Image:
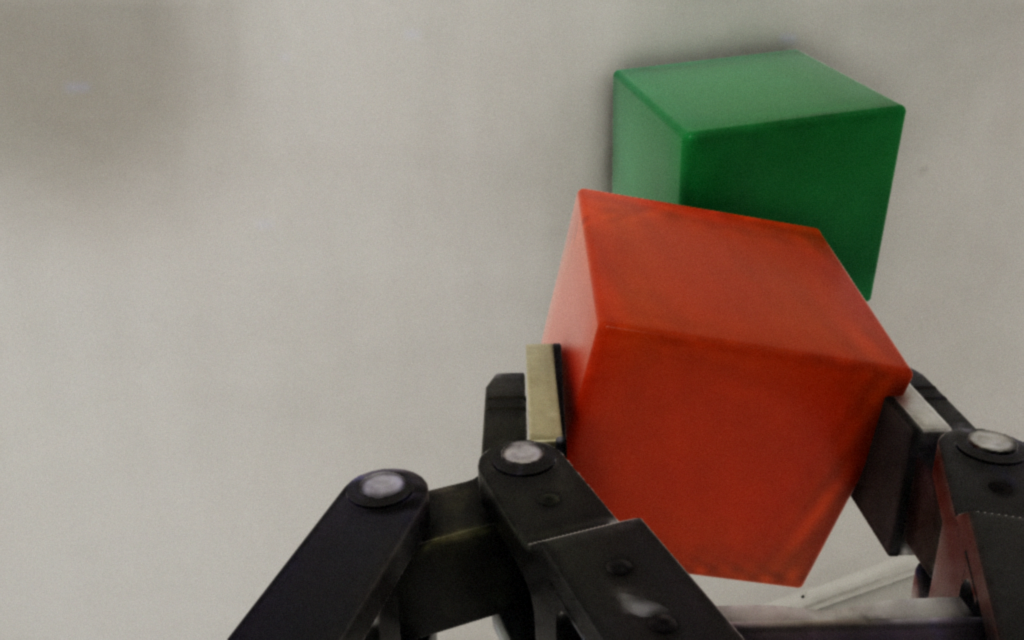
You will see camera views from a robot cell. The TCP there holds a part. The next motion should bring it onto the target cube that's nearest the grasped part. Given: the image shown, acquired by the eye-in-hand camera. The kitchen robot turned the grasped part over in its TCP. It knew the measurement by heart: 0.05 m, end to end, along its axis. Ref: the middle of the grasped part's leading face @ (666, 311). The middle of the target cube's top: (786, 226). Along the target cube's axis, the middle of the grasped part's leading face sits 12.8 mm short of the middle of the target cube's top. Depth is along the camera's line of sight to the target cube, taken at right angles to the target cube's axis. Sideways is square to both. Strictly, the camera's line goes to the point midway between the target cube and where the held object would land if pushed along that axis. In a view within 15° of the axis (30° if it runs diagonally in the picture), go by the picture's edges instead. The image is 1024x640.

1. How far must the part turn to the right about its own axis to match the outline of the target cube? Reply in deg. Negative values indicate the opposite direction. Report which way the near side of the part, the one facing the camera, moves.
-13
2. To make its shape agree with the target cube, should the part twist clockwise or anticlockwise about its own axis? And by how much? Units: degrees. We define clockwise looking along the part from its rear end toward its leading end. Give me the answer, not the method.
Anticlockwise, 13°
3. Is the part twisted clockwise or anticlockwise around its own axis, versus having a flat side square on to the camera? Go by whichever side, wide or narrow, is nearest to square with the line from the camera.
Clockwise
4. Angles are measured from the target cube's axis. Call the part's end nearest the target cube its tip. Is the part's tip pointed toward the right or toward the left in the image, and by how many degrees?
Toward the right, 9°
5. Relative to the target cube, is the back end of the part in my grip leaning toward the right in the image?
No
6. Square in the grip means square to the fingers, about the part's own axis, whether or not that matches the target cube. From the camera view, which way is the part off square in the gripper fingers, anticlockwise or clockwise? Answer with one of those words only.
clockwise
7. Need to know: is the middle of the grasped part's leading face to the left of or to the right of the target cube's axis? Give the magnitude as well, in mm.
Left, 30.8 mm
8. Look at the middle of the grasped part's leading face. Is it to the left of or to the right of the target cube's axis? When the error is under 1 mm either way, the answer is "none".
Left
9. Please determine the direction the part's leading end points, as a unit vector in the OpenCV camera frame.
[0.00, -0.53, 0.85]
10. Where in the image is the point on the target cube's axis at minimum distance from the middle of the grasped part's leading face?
(814, 251)
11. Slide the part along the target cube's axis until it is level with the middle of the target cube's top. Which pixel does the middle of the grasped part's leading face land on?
(646, 282)
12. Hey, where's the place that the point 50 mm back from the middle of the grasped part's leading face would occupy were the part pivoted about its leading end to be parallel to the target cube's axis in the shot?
(774, 464)
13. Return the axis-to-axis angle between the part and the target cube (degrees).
12°
